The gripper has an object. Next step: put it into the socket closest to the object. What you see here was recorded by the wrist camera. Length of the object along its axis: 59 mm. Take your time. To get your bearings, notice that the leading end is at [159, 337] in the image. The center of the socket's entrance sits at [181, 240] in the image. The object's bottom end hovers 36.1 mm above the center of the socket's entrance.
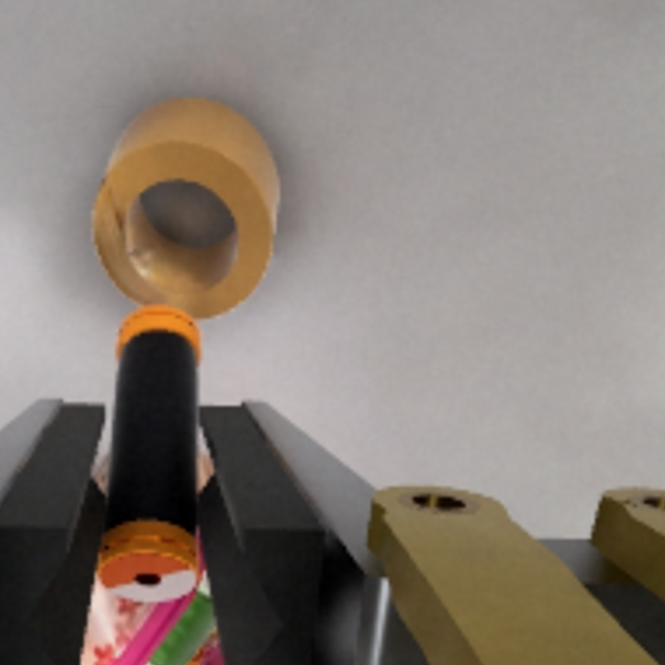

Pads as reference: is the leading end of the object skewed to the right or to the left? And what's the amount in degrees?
2 deg right
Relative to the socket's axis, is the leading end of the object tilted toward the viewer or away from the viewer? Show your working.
If it were straight, the object would be seen about 38° from end-on
It's seen about 42° from end-on
Its back end leans 42 - 38 = 4° away from the viewer, so its leading end points toward the viewer
Final answer: Toward
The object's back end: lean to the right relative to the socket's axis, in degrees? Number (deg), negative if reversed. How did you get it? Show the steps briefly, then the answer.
Leading end at [159, 337]
50 mm back along its center line: [149, 537]
If it were straight, that would be at [112, 521]
The difference has a component of 40.2 px to the right
At about 5.72 px/mm, that's 40.2 / 5.72 = 7.0 mm
Its back end leans asin(7.0 / 50) = 8° that way, so its leading end points to the left
Final answer: 8
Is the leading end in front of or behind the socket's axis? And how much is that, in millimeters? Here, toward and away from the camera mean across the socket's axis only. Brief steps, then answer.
Leading end at [159, 337], socket at [181, 240]
Gap along the axis ≈ 36.1 mm
Pushed straight in, it lands at [183, 241]
Its miss has a component of 0.3 px away from the viewer
Scale that way ≈ 3.93 px/mm
Offset = 0.3 / 3.93 = 0.1 mm
Final answer: 0.1 mm behind
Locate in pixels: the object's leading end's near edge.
[168, 304]
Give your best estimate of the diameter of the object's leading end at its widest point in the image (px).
84
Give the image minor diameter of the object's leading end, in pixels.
65
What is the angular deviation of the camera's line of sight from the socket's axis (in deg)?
32
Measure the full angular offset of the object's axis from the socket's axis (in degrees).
9
